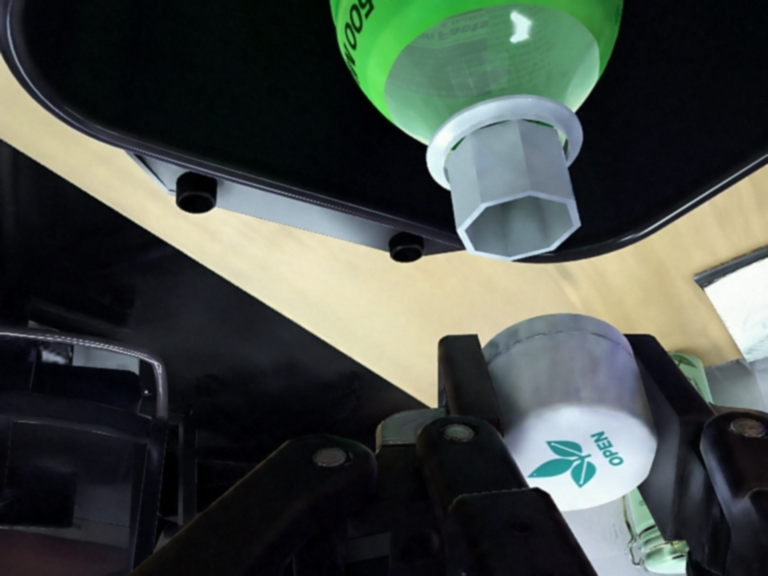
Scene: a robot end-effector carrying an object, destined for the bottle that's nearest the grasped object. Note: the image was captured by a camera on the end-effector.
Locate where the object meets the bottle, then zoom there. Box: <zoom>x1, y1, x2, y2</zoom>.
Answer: <zoom>298, 106, 768, 576</zoom>
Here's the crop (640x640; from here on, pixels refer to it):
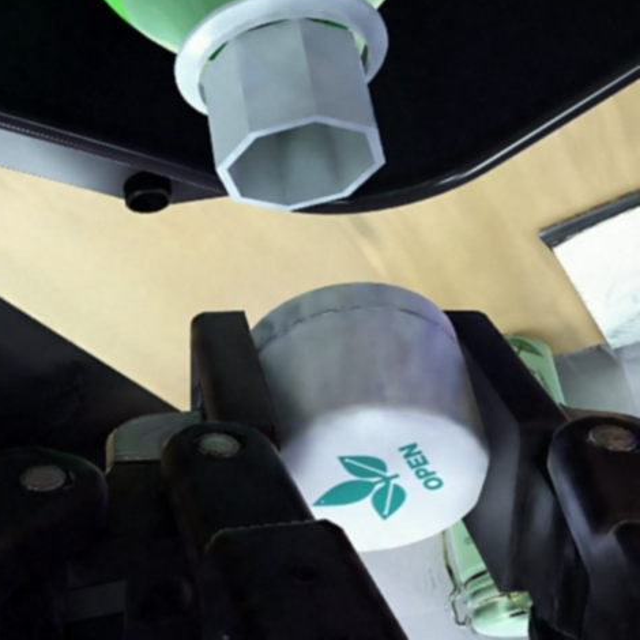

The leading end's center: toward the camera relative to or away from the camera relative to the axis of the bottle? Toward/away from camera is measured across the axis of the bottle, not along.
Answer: Away

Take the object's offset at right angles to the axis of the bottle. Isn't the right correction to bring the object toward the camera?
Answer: Yes

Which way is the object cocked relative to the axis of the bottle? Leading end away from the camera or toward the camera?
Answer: Away

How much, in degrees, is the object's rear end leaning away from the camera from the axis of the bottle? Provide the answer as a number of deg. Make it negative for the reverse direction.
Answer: -19

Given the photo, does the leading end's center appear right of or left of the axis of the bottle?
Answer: Right

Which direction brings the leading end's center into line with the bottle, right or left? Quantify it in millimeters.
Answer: Left, 0.9 mm
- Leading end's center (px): [344, 360]
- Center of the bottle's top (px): [301, 166]
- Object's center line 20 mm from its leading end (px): [370, 480]
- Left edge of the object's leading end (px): [236, 379]
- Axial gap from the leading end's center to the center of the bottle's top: 28.5 mm
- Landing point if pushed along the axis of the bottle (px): [310, 182]
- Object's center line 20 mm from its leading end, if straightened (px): [372, 504]
